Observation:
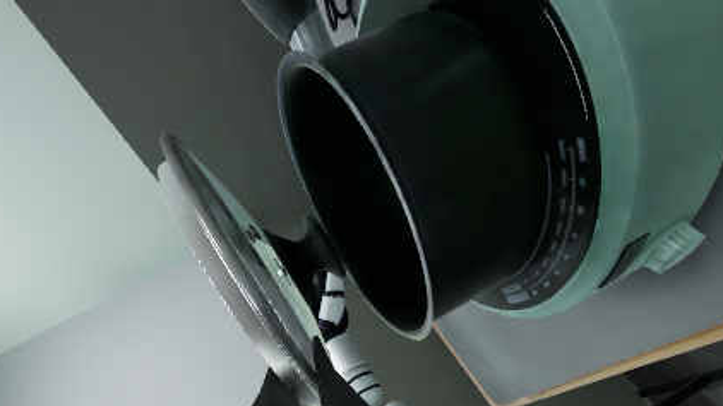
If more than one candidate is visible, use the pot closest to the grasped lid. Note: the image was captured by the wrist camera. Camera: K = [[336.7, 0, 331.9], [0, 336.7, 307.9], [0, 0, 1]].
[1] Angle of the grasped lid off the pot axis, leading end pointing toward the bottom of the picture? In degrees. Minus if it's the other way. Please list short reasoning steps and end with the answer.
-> Leading end at (330, 244)
50 mm back along its center line: (266, 282)
If it were straight, that would be at (264, 279)
The difference has a component of 4.3 px toward the bottom of the picture
At about 1.54 px/mm, that's 4.3 / 1.54 = 2.8 mm
Its back end leans asin(2.8 / 50) = 3° that way, so its leading end points toward the top of the picture
Answer: -3
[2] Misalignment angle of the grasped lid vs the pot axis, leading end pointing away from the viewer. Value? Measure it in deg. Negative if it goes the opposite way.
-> -2
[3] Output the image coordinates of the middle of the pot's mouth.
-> (348, 218)
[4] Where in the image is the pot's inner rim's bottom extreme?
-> (403, 330)
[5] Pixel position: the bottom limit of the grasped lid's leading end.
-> (345, 270)
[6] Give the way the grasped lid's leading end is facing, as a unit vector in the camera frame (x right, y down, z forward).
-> [0.85, -0.52, 0.06]
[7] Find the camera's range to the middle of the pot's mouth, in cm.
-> 23.6 cm
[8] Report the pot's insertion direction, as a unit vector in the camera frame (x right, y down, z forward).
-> [0.87, -0.48, 0.09]
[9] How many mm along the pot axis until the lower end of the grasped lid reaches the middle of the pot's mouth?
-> 19.3 mm
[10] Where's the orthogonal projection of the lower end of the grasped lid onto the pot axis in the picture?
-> (323, 231)
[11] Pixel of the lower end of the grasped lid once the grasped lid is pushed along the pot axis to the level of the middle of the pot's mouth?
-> (355, 230)
